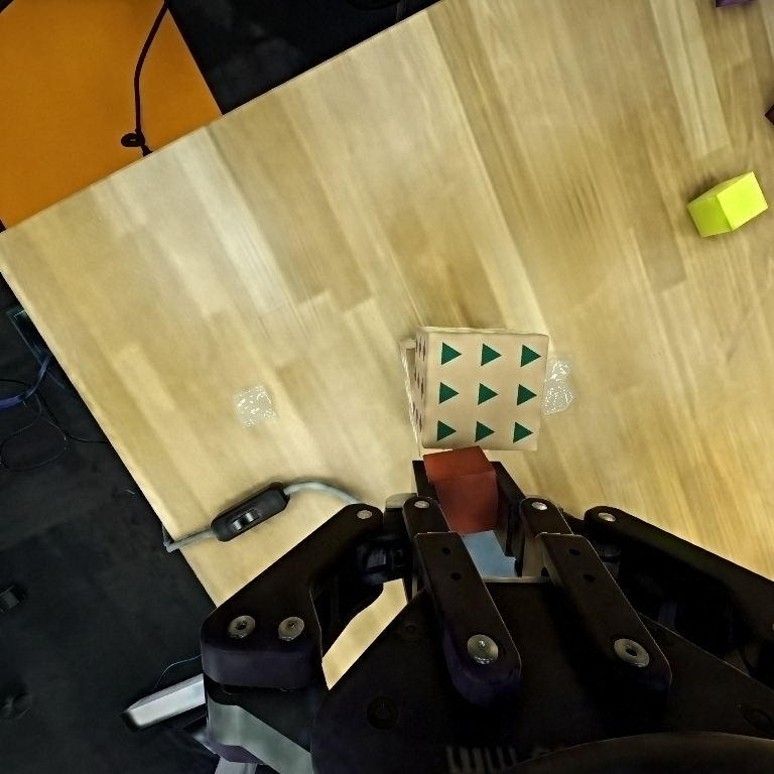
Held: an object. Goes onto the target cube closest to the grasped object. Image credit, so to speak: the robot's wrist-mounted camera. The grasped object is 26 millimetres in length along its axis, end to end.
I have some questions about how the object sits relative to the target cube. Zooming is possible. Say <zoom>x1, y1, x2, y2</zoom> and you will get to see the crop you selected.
<zoom>230, 240, 690, 700</zoom>
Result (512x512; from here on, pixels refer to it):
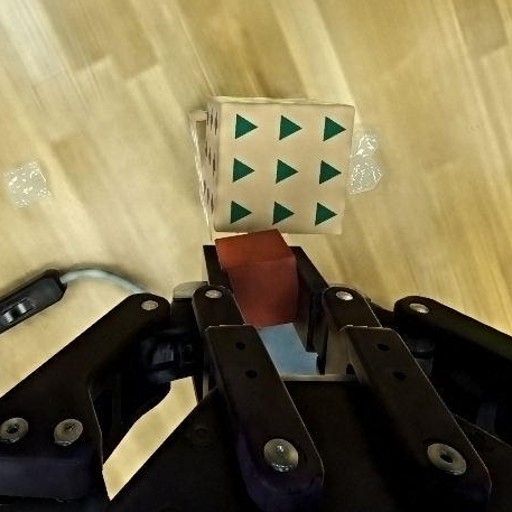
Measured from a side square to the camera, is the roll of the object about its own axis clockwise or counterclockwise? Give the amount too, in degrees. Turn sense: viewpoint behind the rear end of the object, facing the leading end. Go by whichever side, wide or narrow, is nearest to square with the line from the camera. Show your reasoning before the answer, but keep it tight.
Across its leading end, its midline runs from (219, 267) to (281, 256)
Square to the camera, that would run from (220, 272) to (279, 251)
So it's rolled about 11° clockwise
Final answer: Clockwise, 11 degrees
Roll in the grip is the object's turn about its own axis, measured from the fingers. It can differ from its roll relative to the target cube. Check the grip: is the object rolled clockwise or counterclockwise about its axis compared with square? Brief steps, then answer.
Across its leading end, its midline runs from (219, 267) to (281, 256)
Square in the fingers, that would run from (218, 261) to (281, 262)
So it's rolled about 11° counterclockwise
Final answer: Counterclockwise
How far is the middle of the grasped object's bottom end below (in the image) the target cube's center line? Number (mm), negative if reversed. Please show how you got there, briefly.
Leading end at (250, 261), target cube at (284, 171)
Gap along the axis ≈ 6.8 mm
Pushed straight on, it lands at (246, 254)
Its miss has a component of 83.1 px down in the image
Scale that way ≈ 2.34 px/mm
Offset = 83.1 / 2.34 = 35.5 mm
Final answer: 35.5
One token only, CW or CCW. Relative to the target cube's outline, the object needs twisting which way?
CW
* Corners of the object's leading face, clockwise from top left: (214, 238), (277, 227), (285, 284), (223, 294)
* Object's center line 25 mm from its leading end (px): (262, 294)
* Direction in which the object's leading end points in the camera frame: [0.00, -0.23, 0.97]
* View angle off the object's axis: 28 degrees
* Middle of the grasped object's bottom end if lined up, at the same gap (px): (288, 175)
